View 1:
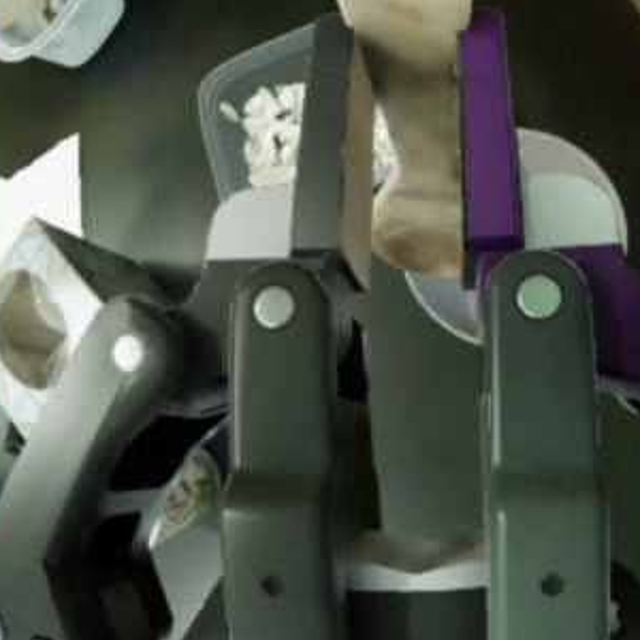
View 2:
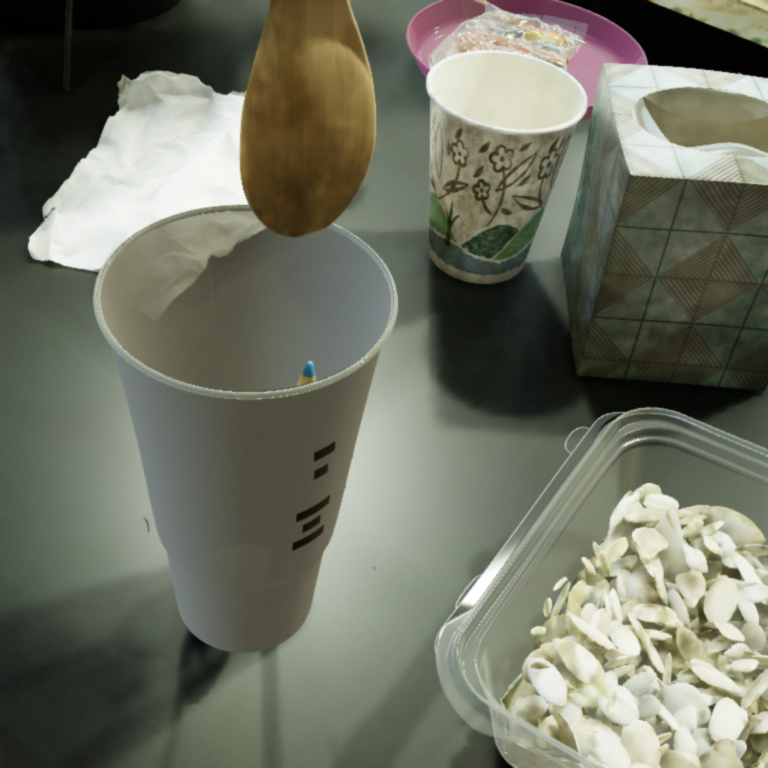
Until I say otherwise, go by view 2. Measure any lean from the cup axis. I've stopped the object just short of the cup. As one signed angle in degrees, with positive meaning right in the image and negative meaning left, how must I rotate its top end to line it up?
3.9°
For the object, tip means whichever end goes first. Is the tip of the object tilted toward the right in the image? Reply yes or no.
yes
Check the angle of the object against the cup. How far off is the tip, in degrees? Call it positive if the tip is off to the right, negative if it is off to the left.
+3.9°
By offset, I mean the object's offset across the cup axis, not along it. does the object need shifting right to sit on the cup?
no
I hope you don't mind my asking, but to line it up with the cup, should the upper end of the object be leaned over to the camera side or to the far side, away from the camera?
Far side
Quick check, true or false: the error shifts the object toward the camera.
False
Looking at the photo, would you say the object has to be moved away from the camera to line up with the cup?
No
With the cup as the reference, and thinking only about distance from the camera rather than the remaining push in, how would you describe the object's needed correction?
Closer to the camera
